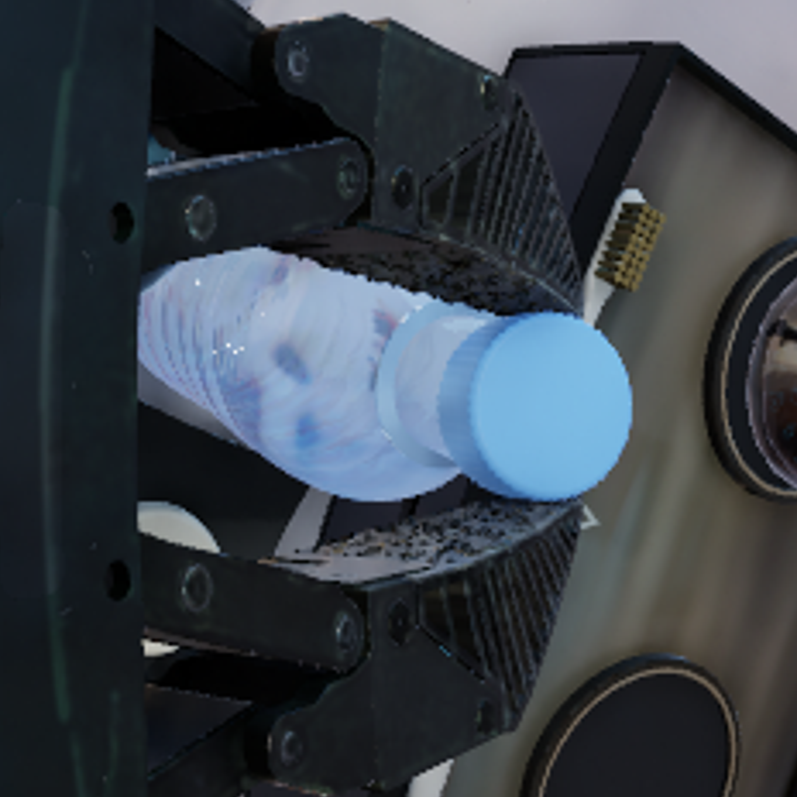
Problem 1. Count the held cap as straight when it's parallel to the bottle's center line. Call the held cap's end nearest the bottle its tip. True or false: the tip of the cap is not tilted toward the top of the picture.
True

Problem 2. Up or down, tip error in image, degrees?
Down 8°

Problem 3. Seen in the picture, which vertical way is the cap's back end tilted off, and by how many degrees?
Up, 8°

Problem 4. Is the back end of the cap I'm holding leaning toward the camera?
Yes.

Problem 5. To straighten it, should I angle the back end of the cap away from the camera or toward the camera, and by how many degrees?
Away from the camera, 11 degrees
